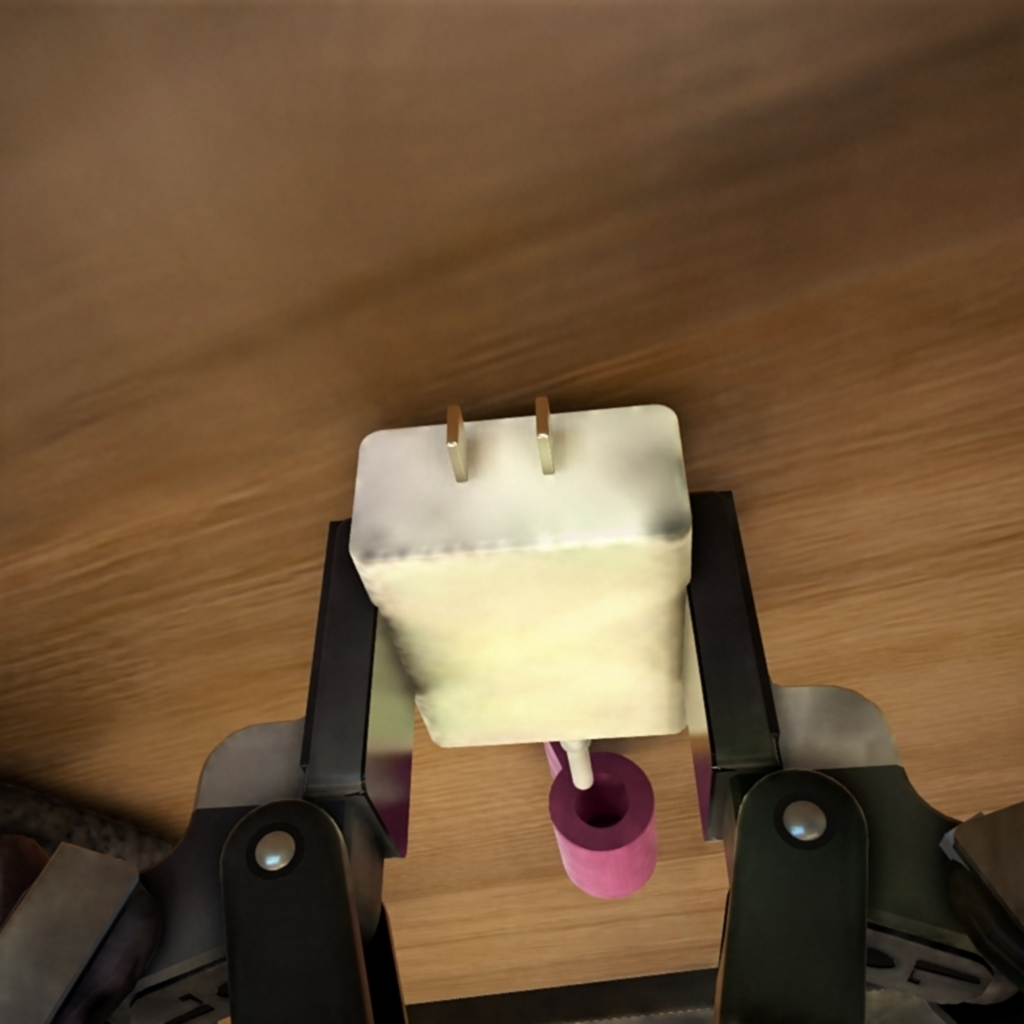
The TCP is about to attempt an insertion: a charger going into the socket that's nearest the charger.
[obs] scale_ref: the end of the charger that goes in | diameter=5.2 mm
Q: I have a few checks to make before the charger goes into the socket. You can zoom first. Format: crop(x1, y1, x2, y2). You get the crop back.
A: crop(510, 700, 690, 880)
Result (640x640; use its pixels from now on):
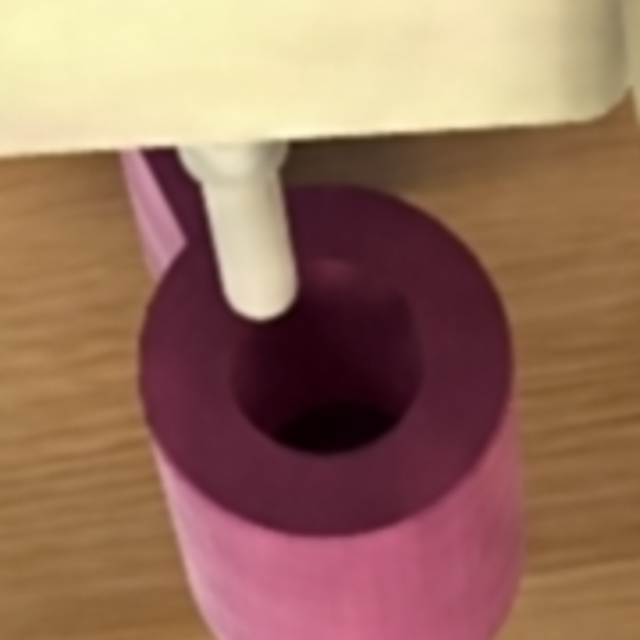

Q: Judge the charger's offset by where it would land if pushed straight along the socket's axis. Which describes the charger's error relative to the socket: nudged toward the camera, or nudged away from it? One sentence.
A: It's nudged away from the camera.

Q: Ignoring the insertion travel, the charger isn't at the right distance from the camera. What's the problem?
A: It's too far from the camera.
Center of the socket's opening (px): (323,355)
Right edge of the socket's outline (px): (423,338)
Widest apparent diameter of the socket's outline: 202 px
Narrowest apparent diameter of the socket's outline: 192 px
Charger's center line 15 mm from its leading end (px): (237,156)
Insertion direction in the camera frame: [0.13, 0.61, 0.78]
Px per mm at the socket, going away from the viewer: 18.7

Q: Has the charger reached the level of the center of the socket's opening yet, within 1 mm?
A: No
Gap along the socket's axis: 4.8 mm
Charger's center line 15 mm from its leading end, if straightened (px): (235,155)
